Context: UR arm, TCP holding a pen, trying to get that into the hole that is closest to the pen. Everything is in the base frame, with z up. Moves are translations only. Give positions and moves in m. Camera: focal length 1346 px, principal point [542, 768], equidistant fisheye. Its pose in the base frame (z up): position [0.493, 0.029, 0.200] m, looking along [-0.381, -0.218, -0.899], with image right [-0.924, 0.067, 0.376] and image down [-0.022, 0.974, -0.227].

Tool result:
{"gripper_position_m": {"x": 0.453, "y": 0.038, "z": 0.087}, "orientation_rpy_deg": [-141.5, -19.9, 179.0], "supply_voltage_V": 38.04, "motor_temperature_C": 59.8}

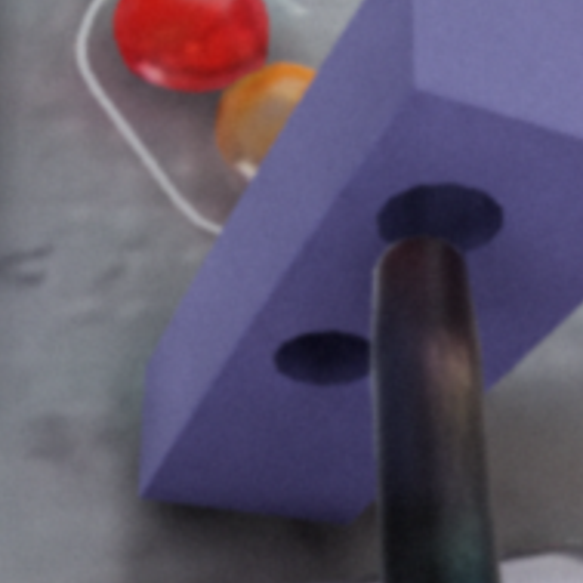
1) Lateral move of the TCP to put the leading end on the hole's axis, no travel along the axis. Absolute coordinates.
{"x": 0.449, "y": 0.038, "z": 0.084}
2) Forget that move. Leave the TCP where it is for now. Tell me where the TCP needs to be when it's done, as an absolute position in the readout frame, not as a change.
{"x": 0.453, "y": 0.038, "z": 0.087}
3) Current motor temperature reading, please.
59.8 C
